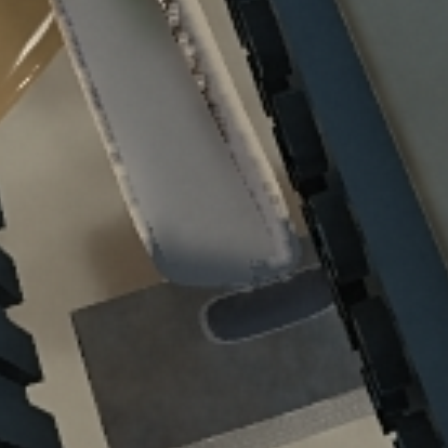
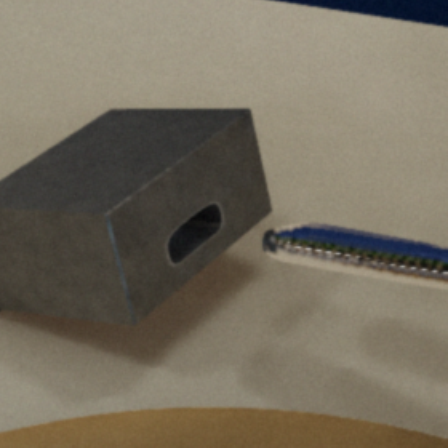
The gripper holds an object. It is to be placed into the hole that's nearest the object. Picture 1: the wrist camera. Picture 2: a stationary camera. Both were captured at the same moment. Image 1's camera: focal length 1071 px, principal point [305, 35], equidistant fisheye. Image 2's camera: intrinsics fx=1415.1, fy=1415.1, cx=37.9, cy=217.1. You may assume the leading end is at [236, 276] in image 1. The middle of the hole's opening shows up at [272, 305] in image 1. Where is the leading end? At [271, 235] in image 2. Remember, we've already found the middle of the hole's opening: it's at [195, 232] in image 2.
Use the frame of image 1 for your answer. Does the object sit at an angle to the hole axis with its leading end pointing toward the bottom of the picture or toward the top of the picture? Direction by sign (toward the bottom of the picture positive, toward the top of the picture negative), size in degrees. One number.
7
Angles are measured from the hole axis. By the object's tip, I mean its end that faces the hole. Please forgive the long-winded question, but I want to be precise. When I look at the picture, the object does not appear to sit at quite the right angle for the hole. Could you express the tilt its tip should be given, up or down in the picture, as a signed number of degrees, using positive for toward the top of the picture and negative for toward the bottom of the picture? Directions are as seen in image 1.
+7°
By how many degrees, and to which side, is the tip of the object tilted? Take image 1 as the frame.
3° to the right
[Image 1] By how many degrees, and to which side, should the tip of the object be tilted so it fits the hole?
3° to the left
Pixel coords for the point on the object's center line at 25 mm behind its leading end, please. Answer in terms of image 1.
[204, 201]
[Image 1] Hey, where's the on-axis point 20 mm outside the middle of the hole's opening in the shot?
[263, 273]
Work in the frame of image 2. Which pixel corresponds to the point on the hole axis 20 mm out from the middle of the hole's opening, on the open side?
[272, 237]
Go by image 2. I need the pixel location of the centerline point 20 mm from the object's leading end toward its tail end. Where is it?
[356, 251]
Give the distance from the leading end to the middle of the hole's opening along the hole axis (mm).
17 mm
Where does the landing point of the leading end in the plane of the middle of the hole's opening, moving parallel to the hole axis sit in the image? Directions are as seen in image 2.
[205, 231]
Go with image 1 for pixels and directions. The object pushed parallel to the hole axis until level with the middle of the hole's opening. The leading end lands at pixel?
[247, 303]
